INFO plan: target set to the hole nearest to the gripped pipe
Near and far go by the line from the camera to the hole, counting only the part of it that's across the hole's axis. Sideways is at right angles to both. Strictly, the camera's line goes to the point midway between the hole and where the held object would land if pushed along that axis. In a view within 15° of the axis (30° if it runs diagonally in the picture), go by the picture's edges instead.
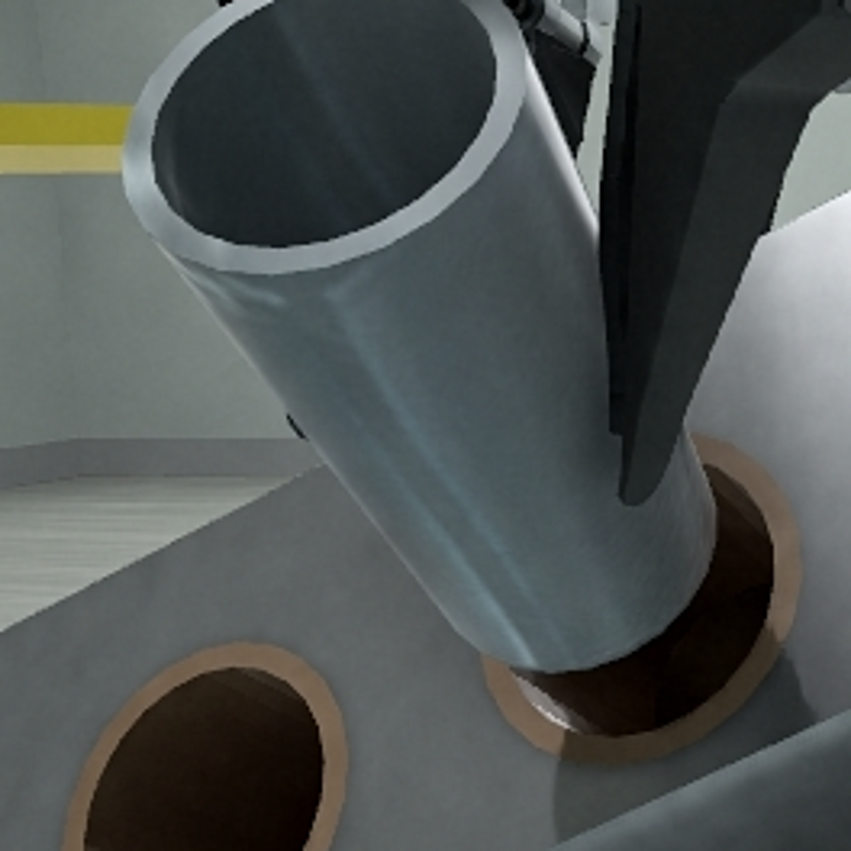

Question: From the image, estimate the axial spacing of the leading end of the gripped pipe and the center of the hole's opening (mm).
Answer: 12.3
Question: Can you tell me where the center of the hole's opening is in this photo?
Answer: [635, 591]
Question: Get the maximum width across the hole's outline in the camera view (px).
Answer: 304
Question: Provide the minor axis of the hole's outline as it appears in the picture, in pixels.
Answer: 246
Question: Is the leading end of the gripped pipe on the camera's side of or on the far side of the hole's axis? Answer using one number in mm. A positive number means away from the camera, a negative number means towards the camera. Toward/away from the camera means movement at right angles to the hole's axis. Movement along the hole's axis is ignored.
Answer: -0.4
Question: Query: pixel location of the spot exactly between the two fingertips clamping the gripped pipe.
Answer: [461, 474]
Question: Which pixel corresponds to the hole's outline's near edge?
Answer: [736, 673]
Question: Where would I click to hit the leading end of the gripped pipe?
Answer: [574, 539]
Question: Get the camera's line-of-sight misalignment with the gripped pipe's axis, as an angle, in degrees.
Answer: 34
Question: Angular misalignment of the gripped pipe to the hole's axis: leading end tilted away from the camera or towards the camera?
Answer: Away
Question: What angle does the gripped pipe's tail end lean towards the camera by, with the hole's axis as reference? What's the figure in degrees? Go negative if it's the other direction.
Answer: +6
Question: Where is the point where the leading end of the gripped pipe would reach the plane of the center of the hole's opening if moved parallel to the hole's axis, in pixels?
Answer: [639, 592]
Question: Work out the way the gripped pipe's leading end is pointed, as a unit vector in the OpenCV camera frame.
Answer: [0.15, 0.51, 0.85]
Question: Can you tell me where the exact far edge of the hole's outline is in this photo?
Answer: [543, 517]
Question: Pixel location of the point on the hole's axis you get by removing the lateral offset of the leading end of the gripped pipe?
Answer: [570, 539]
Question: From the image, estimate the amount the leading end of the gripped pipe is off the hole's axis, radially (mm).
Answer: 0.4
